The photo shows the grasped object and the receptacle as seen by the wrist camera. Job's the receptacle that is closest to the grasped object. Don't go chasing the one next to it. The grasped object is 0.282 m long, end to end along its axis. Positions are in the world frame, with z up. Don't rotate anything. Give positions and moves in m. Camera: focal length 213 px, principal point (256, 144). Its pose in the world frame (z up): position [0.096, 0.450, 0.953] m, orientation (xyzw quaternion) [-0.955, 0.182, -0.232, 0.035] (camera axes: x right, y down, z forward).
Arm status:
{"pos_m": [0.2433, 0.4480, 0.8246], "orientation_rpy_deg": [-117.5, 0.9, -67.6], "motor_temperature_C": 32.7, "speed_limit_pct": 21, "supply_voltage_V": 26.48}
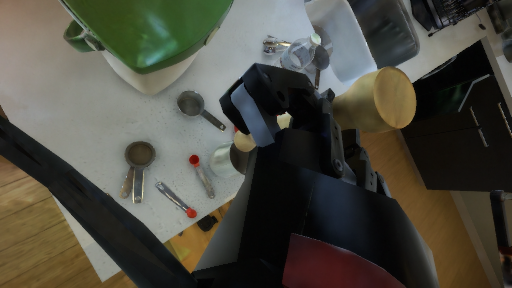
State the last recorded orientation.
[-117.5, 0.9, -67.6]
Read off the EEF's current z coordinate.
0.8246
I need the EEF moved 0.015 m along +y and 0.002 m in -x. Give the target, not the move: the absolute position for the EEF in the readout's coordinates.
[0.2413, 0.4630, 0.8246]
